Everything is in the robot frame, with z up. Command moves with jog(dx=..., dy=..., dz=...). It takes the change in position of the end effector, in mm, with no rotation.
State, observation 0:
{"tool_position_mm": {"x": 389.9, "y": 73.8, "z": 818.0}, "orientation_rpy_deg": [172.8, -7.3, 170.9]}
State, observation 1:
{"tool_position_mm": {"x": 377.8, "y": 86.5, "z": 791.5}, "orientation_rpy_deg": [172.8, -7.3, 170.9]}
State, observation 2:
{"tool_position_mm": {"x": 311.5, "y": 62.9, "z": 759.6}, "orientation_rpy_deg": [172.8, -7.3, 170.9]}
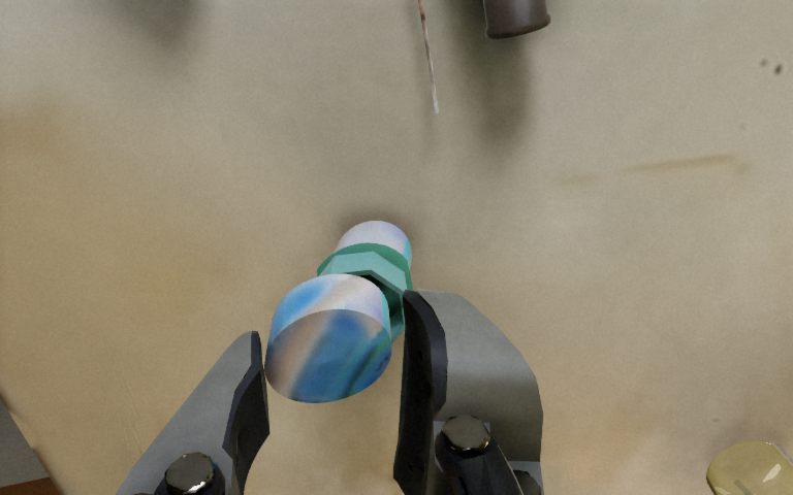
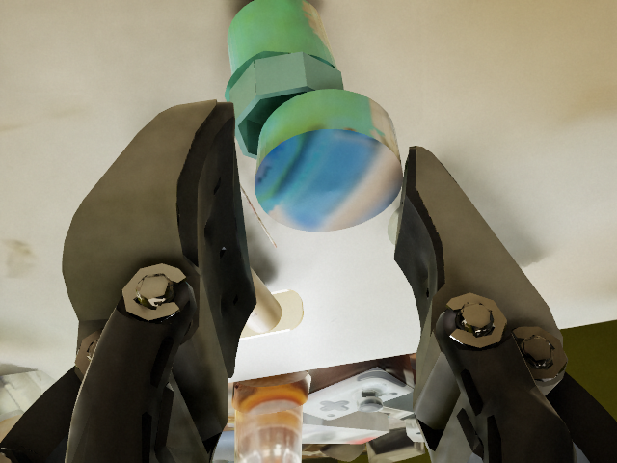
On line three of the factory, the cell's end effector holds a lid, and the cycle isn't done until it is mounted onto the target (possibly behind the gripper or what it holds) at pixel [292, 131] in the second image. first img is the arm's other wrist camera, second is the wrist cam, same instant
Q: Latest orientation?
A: [172.8, -7.3, 170.9]

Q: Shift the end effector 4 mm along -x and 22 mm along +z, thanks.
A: jog(dx=-4.0, dy=0.0, dz=22.0)

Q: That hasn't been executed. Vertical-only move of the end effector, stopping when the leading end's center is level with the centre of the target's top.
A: jog(dx=0.0, dy=0.0, dz=-4.6)
